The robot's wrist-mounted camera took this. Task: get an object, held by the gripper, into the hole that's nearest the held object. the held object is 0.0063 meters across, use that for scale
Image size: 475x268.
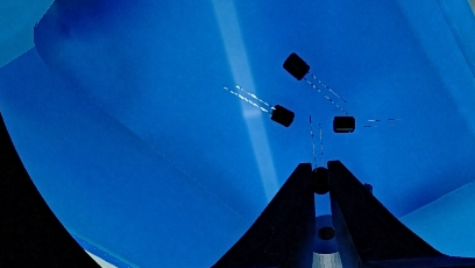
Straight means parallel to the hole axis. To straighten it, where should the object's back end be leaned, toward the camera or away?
It should be leaned toward the camera.

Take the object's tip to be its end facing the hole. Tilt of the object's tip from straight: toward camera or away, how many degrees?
Toward, 2.6°

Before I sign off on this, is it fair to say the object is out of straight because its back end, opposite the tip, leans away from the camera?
Yes

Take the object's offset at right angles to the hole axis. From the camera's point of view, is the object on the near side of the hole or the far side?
The near side.

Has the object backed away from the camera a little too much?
No
